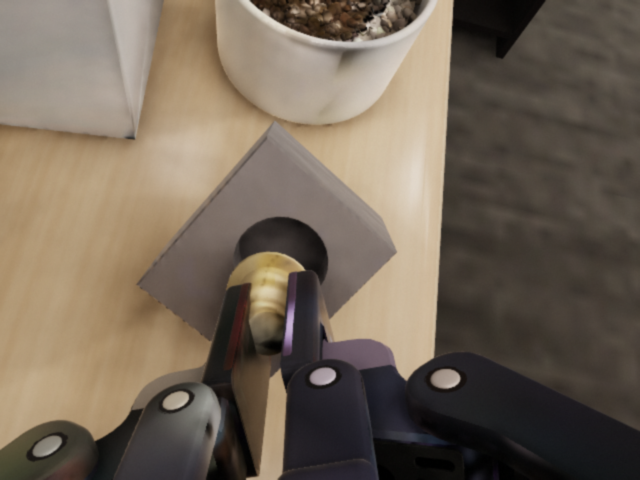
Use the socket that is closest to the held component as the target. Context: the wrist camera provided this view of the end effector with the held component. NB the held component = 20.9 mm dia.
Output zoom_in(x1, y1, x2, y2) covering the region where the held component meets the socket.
zoom_in(140, 170, 400, 430)
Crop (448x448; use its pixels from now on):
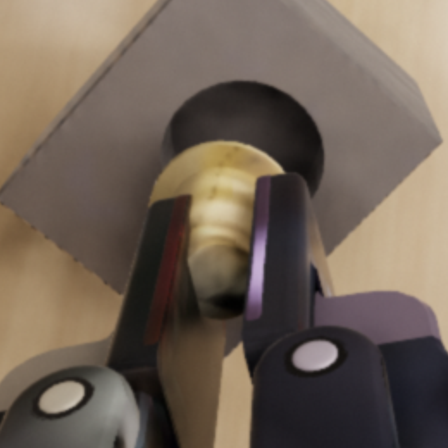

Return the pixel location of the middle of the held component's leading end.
(223, 211)

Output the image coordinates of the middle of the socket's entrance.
(242, 159)

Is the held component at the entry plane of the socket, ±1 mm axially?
No

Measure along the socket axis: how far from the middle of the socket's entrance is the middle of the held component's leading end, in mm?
3.9 mm

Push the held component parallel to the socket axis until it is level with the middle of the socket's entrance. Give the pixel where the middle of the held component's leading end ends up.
(225, 200)

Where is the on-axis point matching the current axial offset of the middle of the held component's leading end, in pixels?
(241, 169)

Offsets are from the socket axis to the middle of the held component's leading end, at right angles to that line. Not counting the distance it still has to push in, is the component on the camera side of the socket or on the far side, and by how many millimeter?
On the far side, 6.7 mm.

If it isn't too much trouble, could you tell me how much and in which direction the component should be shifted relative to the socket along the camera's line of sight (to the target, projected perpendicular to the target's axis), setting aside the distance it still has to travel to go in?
6.7 mm toward the camera

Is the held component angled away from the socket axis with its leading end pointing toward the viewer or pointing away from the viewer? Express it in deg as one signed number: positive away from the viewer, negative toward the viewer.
1
